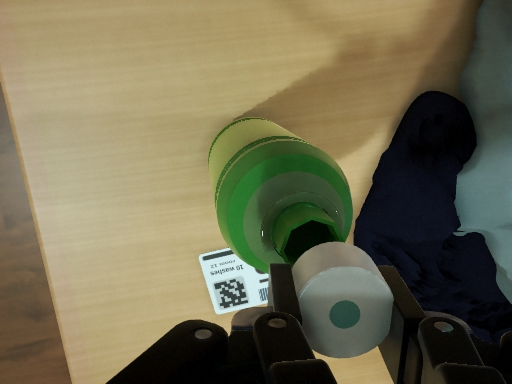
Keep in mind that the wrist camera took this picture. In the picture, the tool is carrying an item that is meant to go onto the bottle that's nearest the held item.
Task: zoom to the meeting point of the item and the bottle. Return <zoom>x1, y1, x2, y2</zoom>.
<zoom>230, 150, 410, 330</zoom>
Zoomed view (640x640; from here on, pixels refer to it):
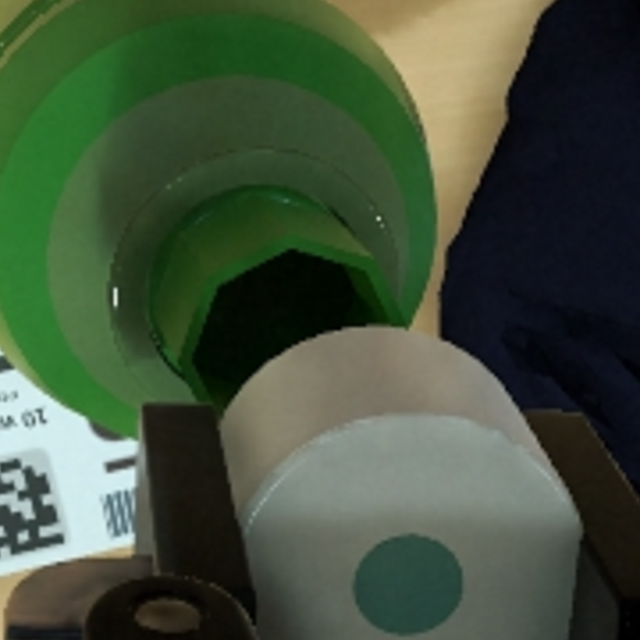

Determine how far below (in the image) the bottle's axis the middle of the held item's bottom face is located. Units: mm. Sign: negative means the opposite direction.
5

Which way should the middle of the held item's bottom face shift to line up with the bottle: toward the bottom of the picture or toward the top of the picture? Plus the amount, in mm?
Up, 5 mm

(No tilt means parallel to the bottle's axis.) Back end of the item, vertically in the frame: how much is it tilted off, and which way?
2°, down

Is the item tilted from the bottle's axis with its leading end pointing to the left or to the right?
Right

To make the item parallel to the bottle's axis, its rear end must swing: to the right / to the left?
Right

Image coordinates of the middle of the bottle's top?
(295, 349)

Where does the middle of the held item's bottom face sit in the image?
(367, 474)

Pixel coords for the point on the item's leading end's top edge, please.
(373, 322)

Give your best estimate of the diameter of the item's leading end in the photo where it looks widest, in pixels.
324 px

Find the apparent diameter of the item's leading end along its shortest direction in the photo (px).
293 px

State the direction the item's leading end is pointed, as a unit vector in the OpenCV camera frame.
[-0.02, -0.26, 0.96]

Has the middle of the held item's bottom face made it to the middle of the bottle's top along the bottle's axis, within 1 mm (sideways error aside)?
No

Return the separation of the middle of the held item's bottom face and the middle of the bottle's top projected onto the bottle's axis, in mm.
21 mm

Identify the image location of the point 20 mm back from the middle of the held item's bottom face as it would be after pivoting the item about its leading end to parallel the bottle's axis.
(433, 572)

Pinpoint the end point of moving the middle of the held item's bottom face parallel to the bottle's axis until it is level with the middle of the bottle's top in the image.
(311, 393)
